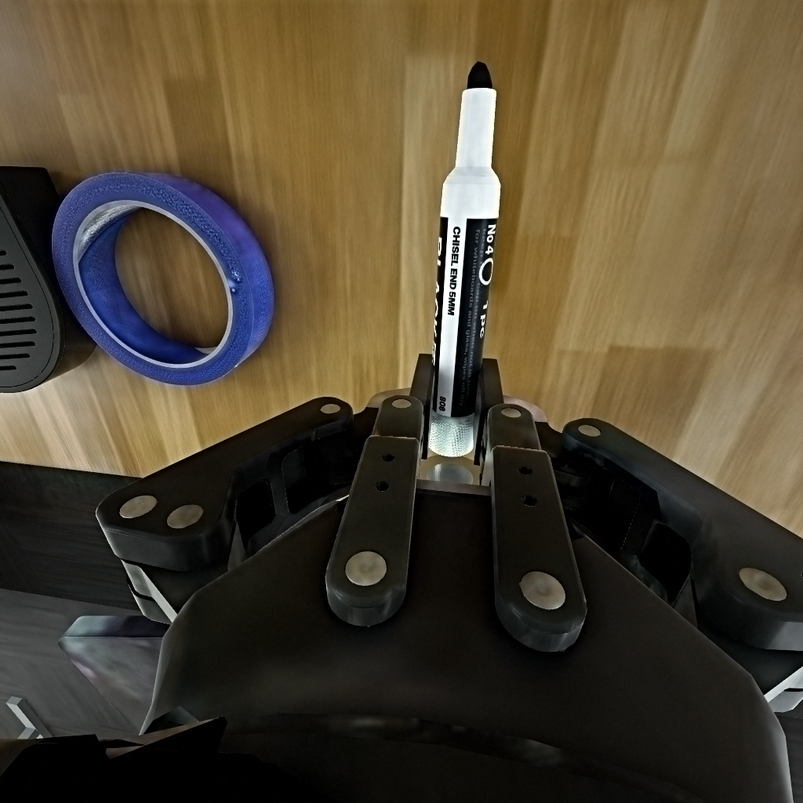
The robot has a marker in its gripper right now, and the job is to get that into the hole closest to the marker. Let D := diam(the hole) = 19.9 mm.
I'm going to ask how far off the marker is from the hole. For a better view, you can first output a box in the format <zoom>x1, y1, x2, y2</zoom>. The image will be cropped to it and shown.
<zoom>330, 230, 630, 530</zoom>
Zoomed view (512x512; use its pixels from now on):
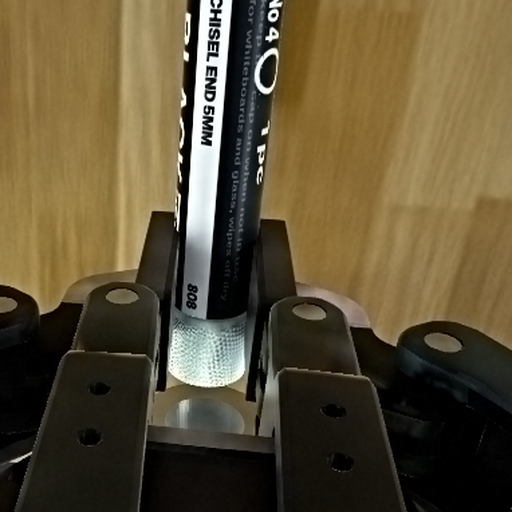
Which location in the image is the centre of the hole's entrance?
(204, 421)
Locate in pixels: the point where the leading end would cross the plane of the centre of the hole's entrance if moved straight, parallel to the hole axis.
(200, 438)
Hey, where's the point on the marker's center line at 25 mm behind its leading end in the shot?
(213, 266)
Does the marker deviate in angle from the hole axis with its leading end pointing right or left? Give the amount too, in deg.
1 degree left
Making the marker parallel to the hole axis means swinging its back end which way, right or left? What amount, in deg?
1 degree left
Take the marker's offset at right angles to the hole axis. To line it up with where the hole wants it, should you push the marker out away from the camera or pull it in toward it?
Push out
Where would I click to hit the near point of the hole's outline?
(203, 448)
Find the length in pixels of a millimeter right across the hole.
4.0
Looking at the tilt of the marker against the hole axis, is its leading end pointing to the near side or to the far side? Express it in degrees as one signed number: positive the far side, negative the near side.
0
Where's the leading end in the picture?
(205, 364)
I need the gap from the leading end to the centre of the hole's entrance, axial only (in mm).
21.9
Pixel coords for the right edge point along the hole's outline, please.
(244, 425)
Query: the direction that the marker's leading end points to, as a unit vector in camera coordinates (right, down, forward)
[-0.01, 0.88, 0.47]
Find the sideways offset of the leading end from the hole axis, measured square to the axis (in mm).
6.6
